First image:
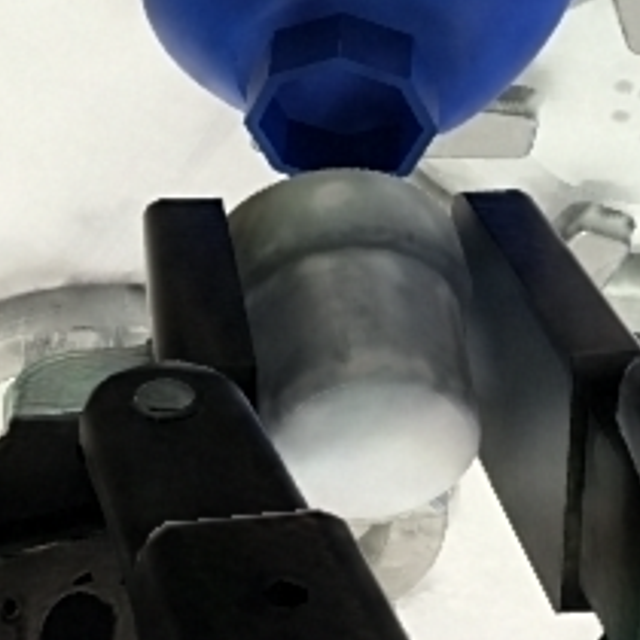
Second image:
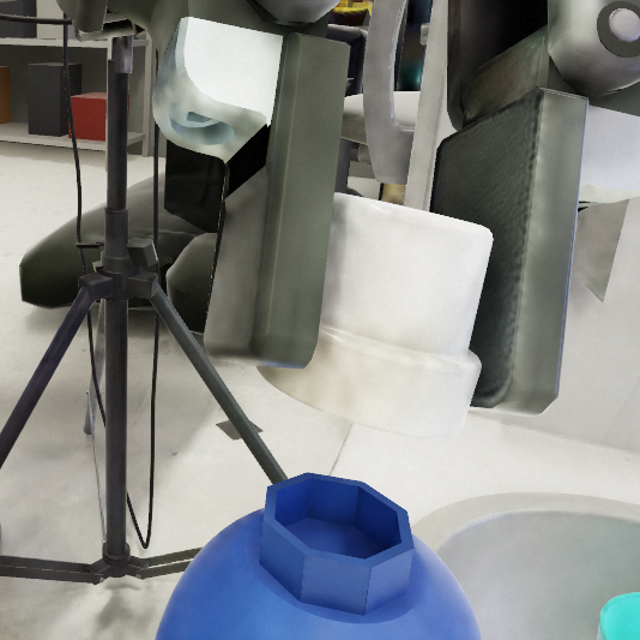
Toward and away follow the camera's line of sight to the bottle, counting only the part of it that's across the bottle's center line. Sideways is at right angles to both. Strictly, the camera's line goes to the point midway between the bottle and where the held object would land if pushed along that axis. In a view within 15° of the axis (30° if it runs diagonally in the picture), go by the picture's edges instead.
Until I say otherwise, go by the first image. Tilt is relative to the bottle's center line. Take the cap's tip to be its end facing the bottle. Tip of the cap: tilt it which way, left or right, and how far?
12° to the right

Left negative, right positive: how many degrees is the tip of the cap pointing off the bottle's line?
-12°

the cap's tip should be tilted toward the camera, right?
yes

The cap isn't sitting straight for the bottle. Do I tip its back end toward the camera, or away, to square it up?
Away
